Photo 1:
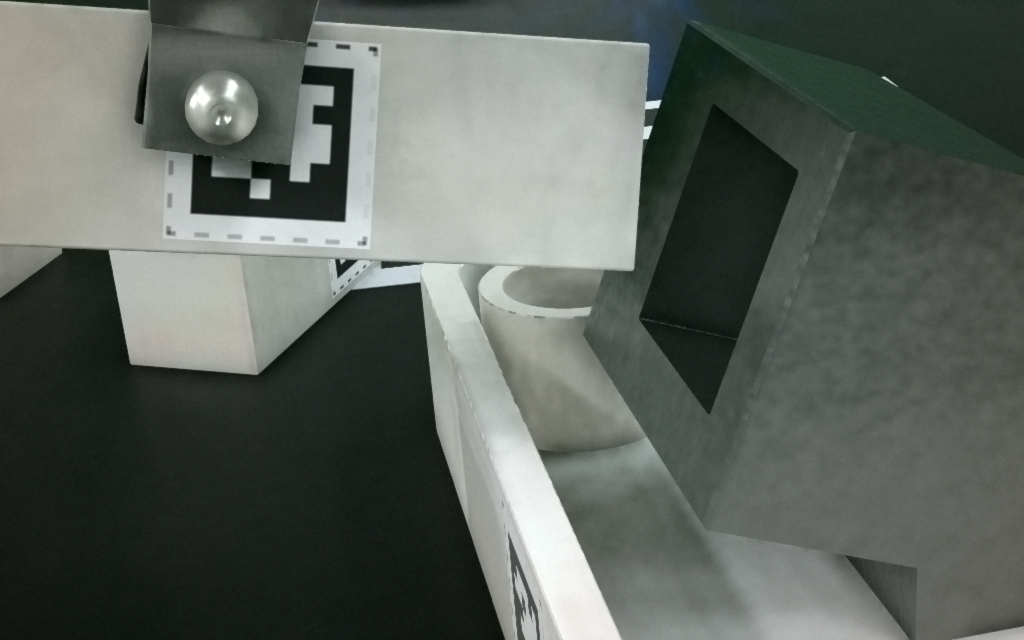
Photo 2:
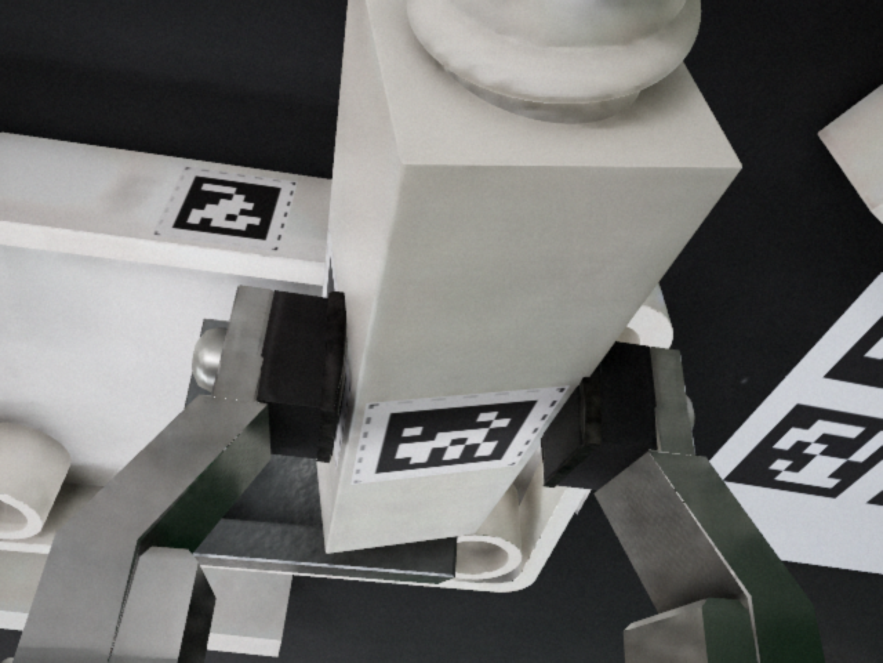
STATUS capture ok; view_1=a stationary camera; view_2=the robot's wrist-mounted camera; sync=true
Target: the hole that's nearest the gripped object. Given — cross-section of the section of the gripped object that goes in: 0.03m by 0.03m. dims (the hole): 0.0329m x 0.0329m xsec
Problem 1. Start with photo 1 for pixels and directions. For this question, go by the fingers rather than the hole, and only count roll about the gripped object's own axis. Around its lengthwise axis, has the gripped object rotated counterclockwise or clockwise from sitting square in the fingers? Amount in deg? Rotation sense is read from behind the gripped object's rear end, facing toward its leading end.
13° counterclockwise
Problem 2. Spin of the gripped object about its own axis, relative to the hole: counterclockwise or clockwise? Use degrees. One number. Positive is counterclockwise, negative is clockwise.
+13
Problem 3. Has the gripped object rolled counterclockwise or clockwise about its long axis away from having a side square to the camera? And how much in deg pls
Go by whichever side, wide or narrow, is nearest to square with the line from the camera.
2° clockwise
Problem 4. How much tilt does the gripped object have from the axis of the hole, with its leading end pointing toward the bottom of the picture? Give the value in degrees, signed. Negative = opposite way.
-11
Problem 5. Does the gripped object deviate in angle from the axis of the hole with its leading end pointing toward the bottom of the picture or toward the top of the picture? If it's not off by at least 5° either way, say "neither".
up
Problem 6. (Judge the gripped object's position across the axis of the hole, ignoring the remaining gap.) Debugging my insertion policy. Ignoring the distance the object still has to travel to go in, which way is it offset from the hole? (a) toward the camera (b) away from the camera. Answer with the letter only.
b
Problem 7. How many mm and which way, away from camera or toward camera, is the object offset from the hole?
19 mm away from the camera.
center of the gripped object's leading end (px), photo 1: [616, 153]
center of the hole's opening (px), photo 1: [711, 252]
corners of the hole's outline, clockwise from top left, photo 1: [712, 102], [799, 171], [709, 416], [638, 318]
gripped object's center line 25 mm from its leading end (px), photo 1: [440, 144]
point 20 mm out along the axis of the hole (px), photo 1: [570, 219]
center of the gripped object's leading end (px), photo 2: [391, 471]
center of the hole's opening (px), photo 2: [295, 446]
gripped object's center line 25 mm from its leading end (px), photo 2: [410, 417]
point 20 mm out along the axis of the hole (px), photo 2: [289, 423]
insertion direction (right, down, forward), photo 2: [-0.13, 0.38, 0.92]
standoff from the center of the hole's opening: 10 mm
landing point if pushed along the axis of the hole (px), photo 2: [388, 480]
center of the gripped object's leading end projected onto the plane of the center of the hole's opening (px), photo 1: [677, 168]
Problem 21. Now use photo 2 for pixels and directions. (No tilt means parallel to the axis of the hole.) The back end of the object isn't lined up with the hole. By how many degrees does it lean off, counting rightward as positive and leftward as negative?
+4°
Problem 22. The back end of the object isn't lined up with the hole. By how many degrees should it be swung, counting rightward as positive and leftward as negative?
-4°
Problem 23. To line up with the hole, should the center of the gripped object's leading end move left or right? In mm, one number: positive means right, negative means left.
-21
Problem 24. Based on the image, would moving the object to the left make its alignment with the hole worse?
No
